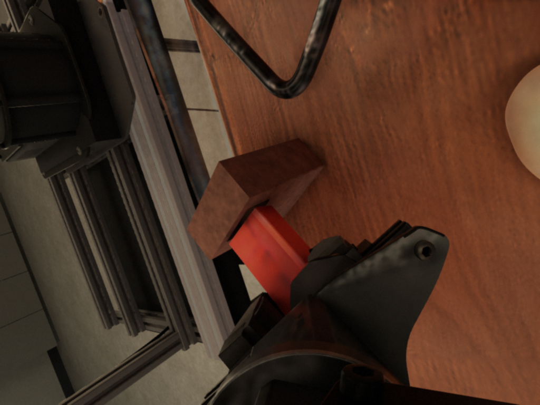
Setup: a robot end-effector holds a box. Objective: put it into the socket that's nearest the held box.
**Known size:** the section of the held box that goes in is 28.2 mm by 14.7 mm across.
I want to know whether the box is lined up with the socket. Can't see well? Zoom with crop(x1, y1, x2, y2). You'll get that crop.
crop(190, 170, 310, 290)
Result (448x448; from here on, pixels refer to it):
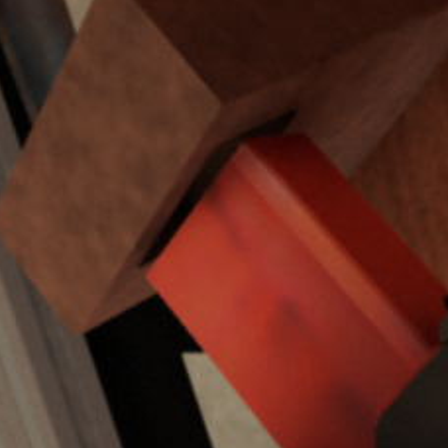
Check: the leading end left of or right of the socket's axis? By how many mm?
Left, 0.4 mm
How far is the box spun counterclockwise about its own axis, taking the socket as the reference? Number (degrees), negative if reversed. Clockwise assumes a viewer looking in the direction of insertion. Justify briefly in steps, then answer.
Across its leading end, its midline runs from (172, 265) to (275, 132)
Matched to the socket, that would run from (191, 259) to (256, 136)
So it's rolled about 16° clockwise
Answer: -16
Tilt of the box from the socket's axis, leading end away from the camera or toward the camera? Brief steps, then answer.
If it were straight, the box would be seen about 75° from end-on
It's seen about 68° from end-on
Its tail end leans 75 - 68 = 7° toward the camera, so its leading end points away from the camera
Answer: Away
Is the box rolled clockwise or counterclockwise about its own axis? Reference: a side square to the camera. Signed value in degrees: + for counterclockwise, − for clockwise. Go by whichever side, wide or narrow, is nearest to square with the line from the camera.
33
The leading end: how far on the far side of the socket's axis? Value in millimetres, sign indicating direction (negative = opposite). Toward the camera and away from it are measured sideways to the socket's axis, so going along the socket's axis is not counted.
-2.6
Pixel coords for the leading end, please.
(222, 201)
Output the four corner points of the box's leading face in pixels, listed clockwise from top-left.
(243, 134), (305, 129), (204, 259), (138, 272)
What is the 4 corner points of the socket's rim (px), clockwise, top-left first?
(215, 145), (301, 105), (217, 226), (136, 269)
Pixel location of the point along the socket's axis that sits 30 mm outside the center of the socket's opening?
(349, 350)
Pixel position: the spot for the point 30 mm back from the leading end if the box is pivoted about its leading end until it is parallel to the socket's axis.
(357, 365)
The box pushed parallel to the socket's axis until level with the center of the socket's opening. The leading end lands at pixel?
(211, 187)
